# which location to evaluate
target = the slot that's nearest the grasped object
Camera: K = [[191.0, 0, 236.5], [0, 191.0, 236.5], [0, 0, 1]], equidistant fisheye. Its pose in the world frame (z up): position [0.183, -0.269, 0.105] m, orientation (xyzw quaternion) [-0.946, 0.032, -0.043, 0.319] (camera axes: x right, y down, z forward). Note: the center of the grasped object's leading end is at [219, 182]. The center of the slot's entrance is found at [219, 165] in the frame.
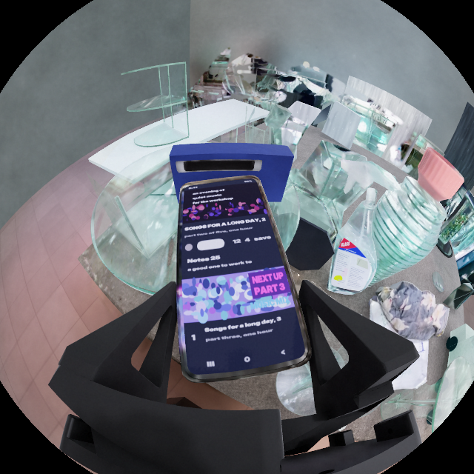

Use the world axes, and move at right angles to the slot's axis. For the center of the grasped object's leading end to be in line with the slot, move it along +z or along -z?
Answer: +z
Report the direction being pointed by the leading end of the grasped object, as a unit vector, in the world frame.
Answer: [-0.06, 1.00, 0.04]
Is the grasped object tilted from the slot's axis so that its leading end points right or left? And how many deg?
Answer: Left, 3 degrees
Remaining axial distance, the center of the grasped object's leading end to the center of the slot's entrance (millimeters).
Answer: 26.7 mm
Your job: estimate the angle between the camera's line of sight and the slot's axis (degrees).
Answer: 31 degrees
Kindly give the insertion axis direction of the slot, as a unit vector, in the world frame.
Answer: [0.00, 1.00, 0.00]
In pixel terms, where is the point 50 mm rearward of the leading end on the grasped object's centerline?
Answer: [225, 223]
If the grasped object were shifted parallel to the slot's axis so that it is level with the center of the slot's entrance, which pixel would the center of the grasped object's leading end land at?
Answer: [219, 167]
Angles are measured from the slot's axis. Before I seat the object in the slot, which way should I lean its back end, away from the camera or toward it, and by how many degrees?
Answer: Toward the camera, by 2 degrees.
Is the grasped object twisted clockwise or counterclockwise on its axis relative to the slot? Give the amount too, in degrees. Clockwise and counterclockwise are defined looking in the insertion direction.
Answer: Counterclockwise, 4 degrees
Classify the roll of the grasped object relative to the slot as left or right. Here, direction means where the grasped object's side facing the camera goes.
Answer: Left
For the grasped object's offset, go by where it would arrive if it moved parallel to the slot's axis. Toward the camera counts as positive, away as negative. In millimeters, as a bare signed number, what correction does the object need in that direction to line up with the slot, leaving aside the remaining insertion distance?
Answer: 2.5
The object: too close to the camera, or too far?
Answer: Too far
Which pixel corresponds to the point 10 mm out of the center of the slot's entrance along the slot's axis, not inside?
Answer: [219, 170]
